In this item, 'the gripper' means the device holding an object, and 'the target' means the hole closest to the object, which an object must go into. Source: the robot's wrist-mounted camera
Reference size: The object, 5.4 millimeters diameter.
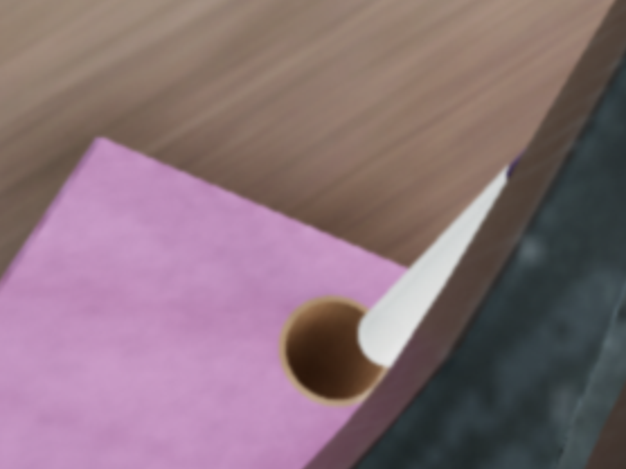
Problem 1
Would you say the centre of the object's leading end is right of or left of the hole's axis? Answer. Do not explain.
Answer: right
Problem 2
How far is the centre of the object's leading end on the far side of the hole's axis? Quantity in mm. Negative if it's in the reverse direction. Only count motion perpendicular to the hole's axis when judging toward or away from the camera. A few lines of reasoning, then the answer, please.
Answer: Leading end at (386, 336), hole at (336, 349)
Gap along the axis ≈ 1.0 mm
Pushed straight in, it lands at (381, 342)
Its miss has a component of 33.3 px away from the camera
Scale that way ≈ 10.31 px/mm
Offset = 33.3 / 10.31 = 3.2 mm
Answer: 3.2
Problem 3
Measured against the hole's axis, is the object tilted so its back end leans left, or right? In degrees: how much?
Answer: right, 5°
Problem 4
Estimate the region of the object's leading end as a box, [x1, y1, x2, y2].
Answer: [358, 307, 413, 366]
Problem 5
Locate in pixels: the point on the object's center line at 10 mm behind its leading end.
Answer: (439, 282)
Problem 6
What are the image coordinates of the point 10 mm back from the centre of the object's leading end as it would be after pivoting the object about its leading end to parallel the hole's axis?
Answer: (432, 275)
